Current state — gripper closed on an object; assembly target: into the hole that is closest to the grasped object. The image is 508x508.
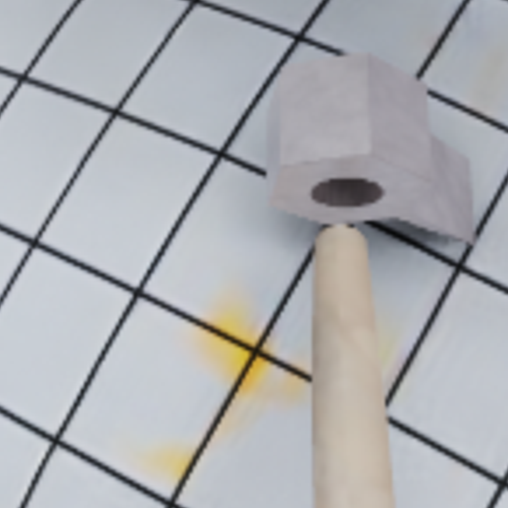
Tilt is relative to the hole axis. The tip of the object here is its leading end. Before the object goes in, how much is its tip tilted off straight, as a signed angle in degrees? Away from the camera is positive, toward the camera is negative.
+28°
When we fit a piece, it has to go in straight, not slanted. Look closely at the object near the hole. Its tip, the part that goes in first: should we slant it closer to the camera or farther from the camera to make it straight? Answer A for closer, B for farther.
A
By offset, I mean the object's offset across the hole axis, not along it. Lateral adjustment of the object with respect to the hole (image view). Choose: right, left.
Right
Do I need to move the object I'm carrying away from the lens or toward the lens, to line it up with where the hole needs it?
I need to move it away from the lens.
